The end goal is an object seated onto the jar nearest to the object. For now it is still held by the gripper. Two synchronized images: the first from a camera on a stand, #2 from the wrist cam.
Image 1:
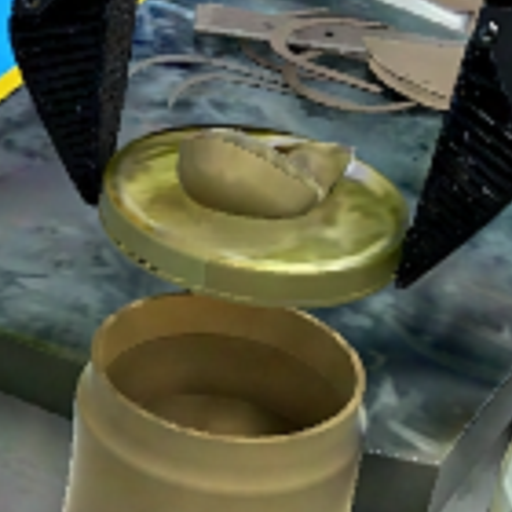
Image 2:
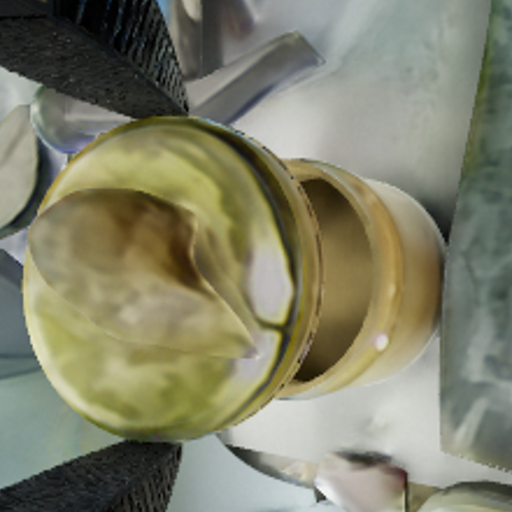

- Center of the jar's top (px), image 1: [228, 360]
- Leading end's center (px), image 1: [253, 226]
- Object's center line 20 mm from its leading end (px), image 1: [264, 159]
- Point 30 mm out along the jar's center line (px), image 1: [243, 270]
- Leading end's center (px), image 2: [179, 276]
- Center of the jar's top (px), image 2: [267, 276]
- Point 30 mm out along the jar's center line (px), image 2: [212, 274]
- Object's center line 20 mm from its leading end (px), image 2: [126, 276]
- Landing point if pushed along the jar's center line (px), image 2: [267, 279]
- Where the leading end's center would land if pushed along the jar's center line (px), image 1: [231, 361]

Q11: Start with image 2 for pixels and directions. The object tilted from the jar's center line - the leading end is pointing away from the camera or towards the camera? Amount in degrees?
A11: 1 degree away

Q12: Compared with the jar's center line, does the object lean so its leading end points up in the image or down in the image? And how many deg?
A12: 1 degree up
